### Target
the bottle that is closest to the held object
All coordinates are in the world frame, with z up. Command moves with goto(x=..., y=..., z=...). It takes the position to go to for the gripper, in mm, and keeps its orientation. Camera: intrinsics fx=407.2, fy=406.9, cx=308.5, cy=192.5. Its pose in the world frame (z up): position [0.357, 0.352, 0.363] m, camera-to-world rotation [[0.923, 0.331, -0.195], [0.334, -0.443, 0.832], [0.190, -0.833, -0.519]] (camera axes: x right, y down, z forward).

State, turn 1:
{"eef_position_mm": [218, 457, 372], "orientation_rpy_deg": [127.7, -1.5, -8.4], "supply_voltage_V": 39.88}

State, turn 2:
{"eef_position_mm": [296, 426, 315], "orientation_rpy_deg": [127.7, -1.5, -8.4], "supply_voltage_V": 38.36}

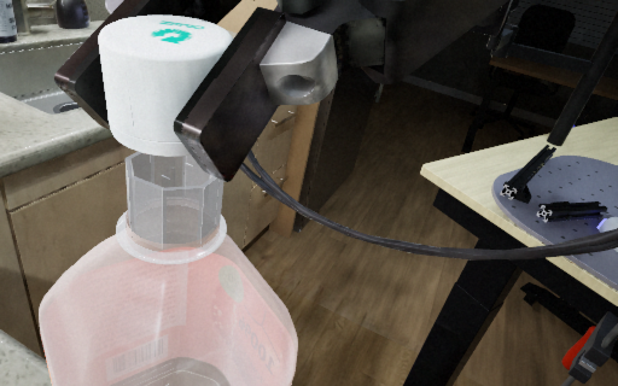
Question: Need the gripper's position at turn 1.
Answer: [218, 457, 372]
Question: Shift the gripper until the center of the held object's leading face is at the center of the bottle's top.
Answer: goto(x=296, y=426, z=302)
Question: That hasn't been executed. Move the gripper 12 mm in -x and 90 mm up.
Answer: goto(x=284, y=426, z=405)
